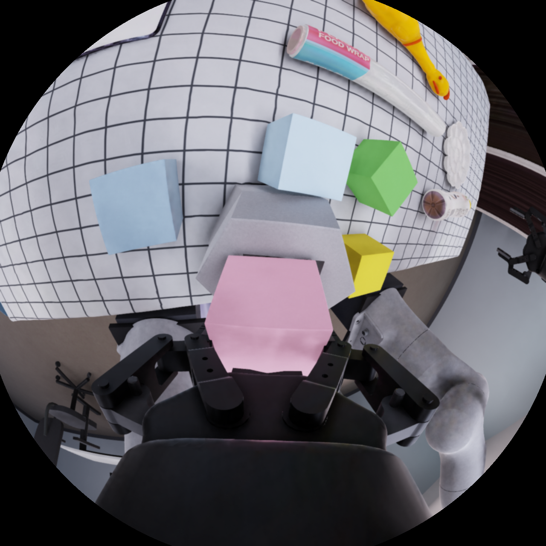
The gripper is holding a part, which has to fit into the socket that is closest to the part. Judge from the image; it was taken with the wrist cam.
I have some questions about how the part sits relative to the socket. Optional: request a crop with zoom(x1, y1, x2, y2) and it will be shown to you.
zoom(180, 190, 410, 420)
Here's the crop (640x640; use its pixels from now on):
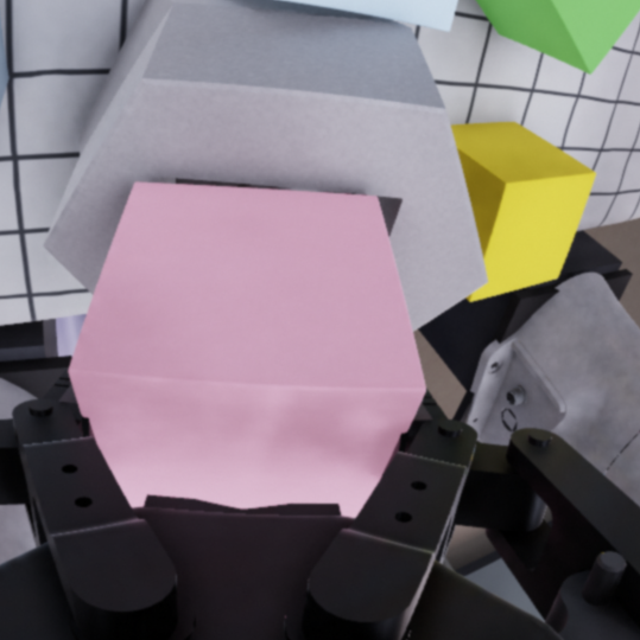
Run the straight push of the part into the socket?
Not yet. Swing the part's rear end 9° away from the camera, pivoting on its leading end. Shift the part 7 mm right and 5 mm away from the camera. Then guide it straight in.
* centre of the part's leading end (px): x=250, y=280
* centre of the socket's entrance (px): x=270, y=267
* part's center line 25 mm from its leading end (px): x=247, y=337
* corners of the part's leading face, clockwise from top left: x=134, y=180, x=378, y=194, x=341, y=356, x=150, y=345
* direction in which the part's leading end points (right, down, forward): [0.02, -0.60, 0.80]
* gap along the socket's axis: 10 mm
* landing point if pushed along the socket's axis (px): x=251, y=256
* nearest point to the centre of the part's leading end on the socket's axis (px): x=270, y=290
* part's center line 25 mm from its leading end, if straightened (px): x=246, y=346
